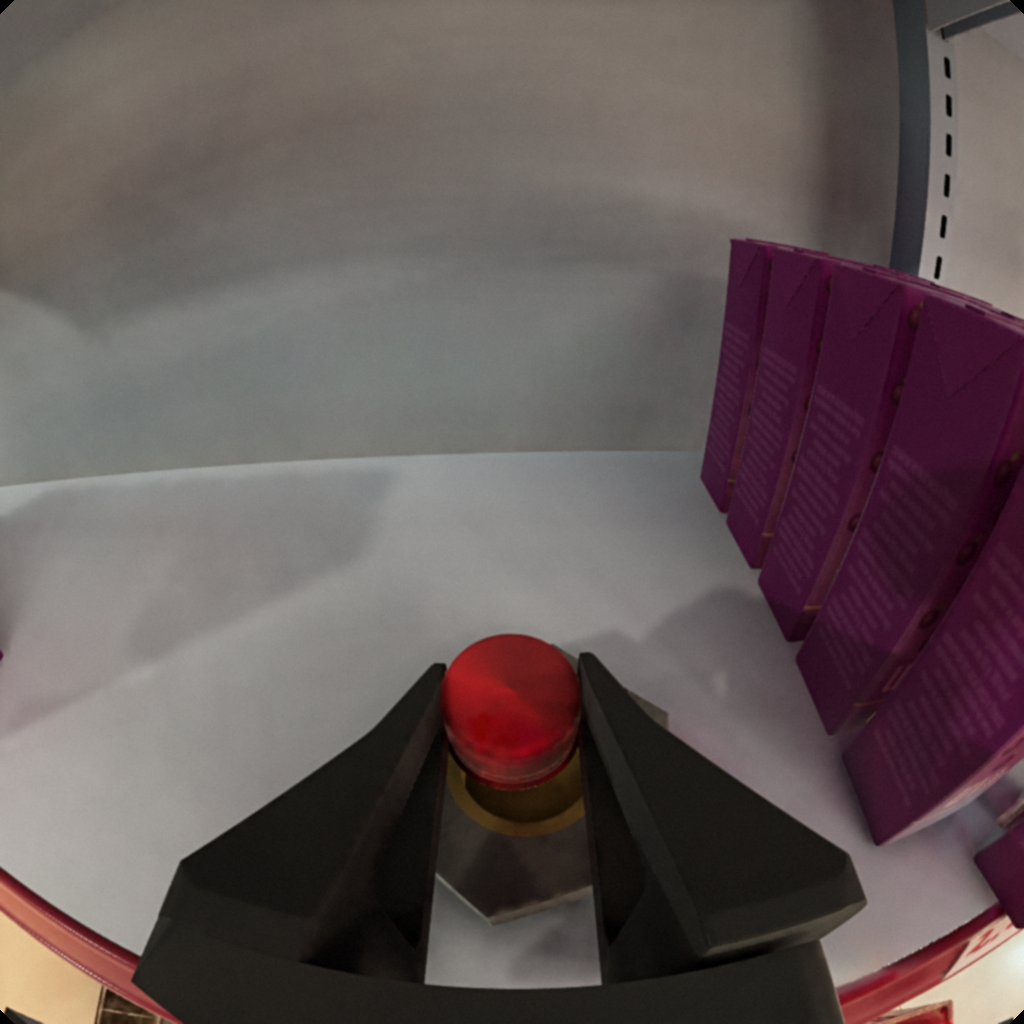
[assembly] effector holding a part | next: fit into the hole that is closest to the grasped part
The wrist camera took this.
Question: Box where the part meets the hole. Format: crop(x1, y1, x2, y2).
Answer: crop(370, 610, 670, 910)
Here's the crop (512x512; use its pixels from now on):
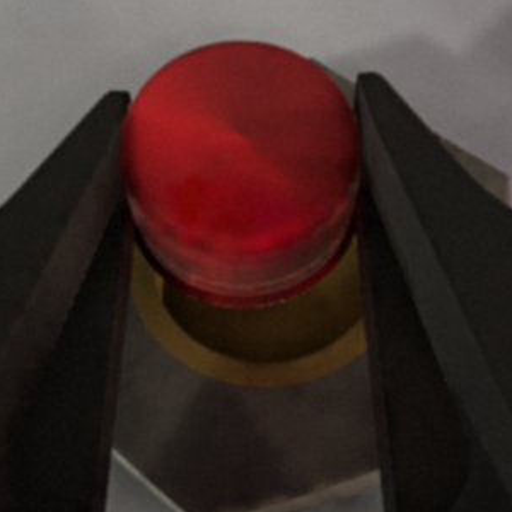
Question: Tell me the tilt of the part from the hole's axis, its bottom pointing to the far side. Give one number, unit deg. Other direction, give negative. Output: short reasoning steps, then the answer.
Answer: Bottom at (243, 200)
20 mm back along its center line: (240, 140)
If it were straight, that would be at (239, 119)
The difference has a component of 20.2 px to the near side
At about 6.57 px/mm, that's 20.2 / 6.57 = 3.1 mm
Its upper end leans asin(3.1 / 20) = 9° that way, so its bottom points to the far side
Final answer: +9
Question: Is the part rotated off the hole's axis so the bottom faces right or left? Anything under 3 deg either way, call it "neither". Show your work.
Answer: Bottom at (243, 200)
20 mm back along its center line: (240, 140)
If it were straight, that would be at (239, 119)
The difference has a component of 1.3 px right
At about 8.2 px/mm, that's 1.3 / 8.2 = 0.2 mm
Its upper end leans asin(0.2 / 20) = 1° that way, so its bottom points left
Final answer: neither
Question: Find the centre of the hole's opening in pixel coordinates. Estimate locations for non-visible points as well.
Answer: (266, 260)
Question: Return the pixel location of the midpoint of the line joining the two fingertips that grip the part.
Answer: (242, 115)
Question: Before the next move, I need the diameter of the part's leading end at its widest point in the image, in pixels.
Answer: 231 px
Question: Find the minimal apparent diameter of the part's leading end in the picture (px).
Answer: 207 px
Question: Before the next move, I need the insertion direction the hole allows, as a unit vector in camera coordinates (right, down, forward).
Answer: [0.03, 0.82, 0.57]
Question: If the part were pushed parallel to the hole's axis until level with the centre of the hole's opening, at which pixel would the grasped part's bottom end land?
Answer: (247, 260)
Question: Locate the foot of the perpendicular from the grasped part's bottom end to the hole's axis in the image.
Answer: (265, 199)
